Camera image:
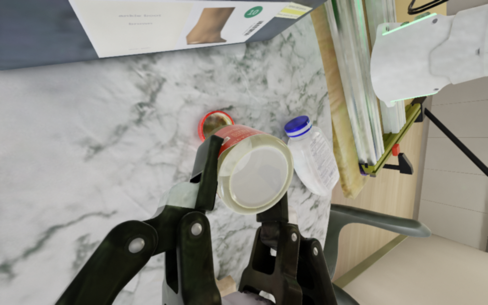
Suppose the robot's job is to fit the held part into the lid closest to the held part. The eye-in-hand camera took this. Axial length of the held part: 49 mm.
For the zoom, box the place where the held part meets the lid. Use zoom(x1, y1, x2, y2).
zoom(110, 10, 330, 230)
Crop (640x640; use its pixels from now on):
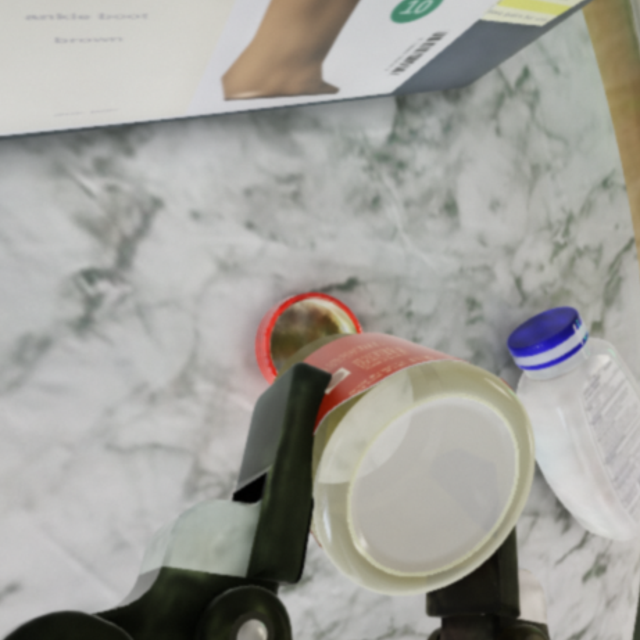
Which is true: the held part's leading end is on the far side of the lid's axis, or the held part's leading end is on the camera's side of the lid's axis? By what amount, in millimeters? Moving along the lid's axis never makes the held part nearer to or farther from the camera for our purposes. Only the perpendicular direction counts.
camera's side, 24.4 mm
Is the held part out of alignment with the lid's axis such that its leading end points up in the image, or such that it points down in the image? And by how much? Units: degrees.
up, 12 degrees
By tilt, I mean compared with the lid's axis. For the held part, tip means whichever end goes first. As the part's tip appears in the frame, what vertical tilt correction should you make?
Tip tilted down
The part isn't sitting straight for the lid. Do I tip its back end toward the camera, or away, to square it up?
Away
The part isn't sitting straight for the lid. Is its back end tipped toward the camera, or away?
Toward
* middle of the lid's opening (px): (318, 347)
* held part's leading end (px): (343, 411)
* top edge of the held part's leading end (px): (350, 333)
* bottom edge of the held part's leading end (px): (337, 482)
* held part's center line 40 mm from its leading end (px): (417, 472)
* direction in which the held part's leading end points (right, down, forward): [-0.43, -0.29, 0.86]
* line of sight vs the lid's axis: 24 degrees
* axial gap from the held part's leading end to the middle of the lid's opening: 70.5 mm
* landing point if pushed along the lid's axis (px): (258, 397)
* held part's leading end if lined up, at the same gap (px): (422, 339)
